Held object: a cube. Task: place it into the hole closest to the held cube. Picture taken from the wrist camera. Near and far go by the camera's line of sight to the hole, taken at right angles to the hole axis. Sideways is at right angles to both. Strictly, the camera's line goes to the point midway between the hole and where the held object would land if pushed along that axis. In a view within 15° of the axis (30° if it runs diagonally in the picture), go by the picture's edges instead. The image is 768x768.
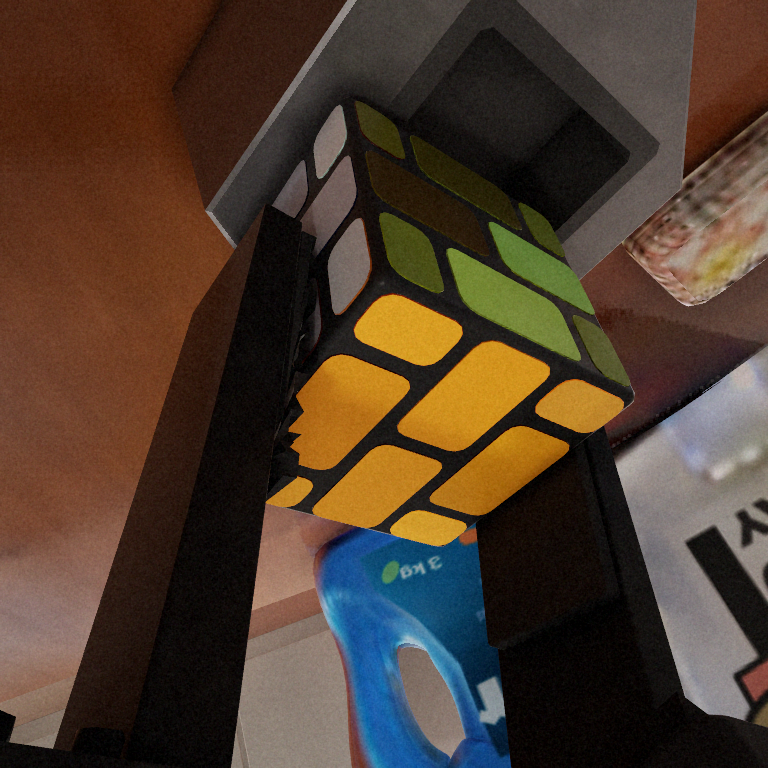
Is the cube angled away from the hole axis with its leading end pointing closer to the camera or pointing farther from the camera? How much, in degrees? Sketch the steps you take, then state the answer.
Leading end at [380, 255]
50 mm back along its center line: [418, 434]
If it were straight, that would be at [470, 441]
The difference has a component of 25.4 px closer to the camera
At about 2.83 px/mm, that's 25.4 / 2.83 = 9.0 mm
Its tail end leans asin(9.0 / 50) = 10° that way, so its leading end points farther from the camera
=> farther, 10°

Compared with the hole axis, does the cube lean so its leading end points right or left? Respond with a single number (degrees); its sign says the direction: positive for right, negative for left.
7

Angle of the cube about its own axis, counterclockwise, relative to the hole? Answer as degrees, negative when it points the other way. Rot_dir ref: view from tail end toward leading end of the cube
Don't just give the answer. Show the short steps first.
Across its leading end, its midline runs from [272, 200] to [471, 300]
Matched to the hole, that would run from [277, 192] to [465, 306]
So it's rolled about 5° counterclockwise
=> 5

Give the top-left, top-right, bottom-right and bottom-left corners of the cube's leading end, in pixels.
[344, 87], [551, 217], [405, 370], [213, 292]

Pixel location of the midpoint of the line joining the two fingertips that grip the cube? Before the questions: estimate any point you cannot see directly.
[402, 354]

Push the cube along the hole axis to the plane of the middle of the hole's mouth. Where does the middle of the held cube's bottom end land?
[370, 234]

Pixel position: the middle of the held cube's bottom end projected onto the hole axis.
[488, 218]
